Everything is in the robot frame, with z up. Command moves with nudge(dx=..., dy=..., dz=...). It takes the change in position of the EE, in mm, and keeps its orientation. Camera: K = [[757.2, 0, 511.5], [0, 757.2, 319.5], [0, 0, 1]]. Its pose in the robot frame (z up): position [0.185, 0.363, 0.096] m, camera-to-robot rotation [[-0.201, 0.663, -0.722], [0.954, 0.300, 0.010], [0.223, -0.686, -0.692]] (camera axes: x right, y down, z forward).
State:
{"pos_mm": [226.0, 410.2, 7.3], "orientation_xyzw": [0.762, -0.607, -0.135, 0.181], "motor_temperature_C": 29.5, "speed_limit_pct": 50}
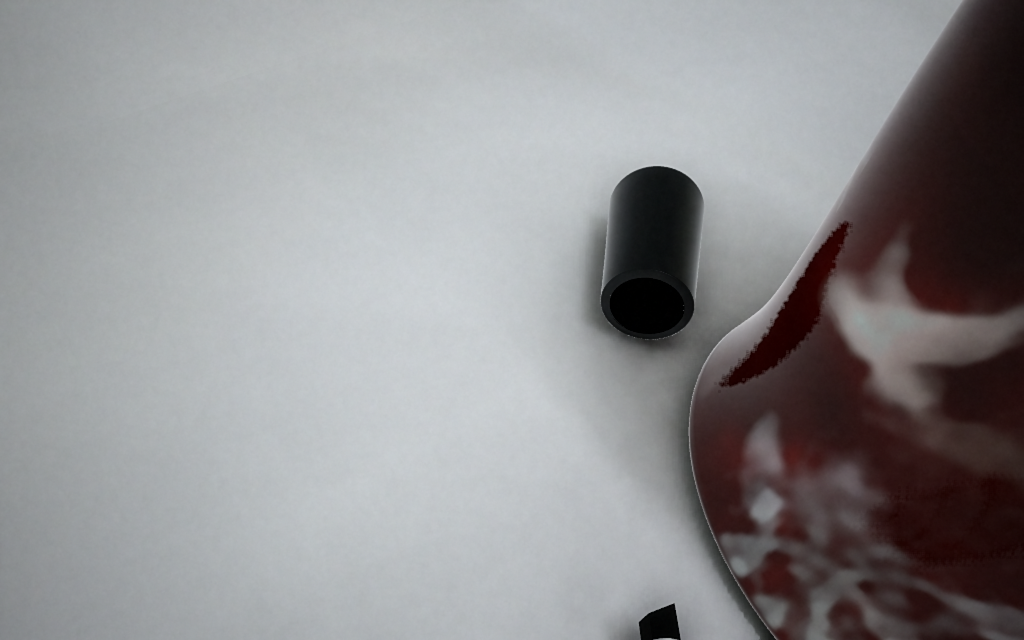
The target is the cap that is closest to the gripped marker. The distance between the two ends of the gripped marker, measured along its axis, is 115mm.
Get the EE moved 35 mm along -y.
nudge(dx=0.0, dy=-35.0, dz=0.0)
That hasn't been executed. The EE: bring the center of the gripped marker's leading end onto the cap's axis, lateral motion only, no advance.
nudge(dx=0.0, dy=-6.1, dz=0.5)
